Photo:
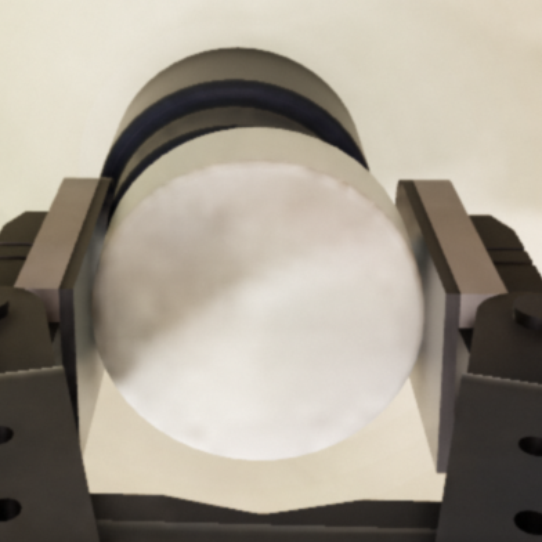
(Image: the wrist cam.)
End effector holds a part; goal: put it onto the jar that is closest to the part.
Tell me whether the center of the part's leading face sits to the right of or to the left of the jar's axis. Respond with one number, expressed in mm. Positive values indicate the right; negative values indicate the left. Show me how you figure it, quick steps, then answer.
Leading end at [255, 271], jar at [233, 254]
Gap along the axis ≈ 1.9 mm
Pushed straight on, it lands at [255, 264]
Its miss has a component of 22.0 px to the right
Scale that way ≈ 7.62 px/mm
Offset = 22.0 / 7.62 = 2.9 mm
So: 2.9
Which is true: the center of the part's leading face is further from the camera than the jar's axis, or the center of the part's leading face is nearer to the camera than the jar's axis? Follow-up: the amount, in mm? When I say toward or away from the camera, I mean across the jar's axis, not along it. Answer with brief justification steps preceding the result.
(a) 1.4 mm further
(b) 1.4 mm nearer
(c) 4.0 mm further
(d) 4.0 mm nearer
Leading end at [255, 271], jar at [233, 254]
Gap along the axis ≈ 1.9 mm
Pushed straight on, it lands at [255, 264]
Its miss has a component of 9.9 px further from the camera
Scale that way ≈ 6.94 px/mm
Offset = 9.9 / 6.94 = 1.4 mm
So: a
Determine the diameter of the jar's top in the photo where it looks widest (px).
258 px
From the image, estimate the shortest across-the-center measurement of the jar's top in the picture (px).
231 px
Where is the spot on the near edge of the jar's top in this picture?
[234, 131]
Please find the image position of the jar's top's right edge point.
[365, 256]
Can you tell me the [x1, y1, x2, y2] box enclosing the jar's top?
[104, 133, 362, 367]
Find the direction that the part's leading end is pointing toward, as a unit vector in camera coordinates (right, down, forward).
[0.06, -0.27, 0.96]
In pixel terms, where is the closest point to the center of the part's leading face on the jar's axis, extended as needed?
[233, 260]
